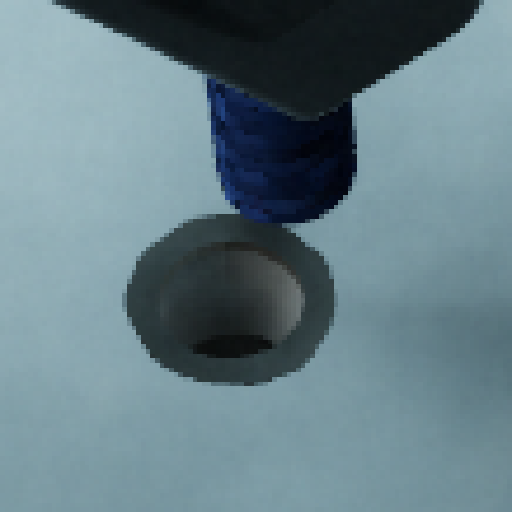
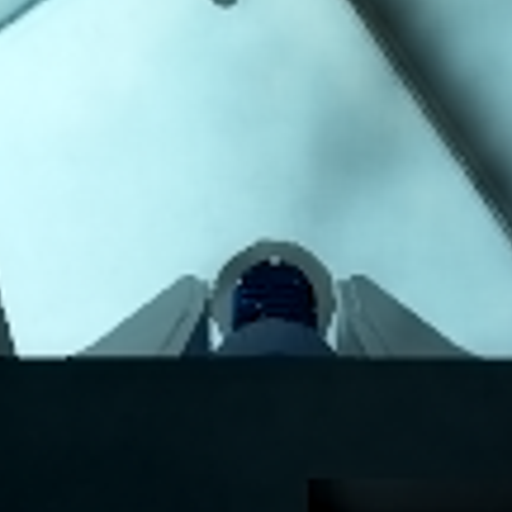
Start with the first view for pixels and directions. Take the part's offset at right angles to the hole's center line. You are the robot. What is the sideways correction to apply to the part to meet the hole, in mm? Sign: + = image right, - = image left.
-3.8 mm
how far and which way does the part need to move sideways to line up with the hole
3.8 mm left
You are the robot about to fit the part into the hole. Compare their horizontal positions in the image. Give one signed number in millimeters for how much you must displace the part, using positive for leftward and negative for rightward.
+3.8 mm
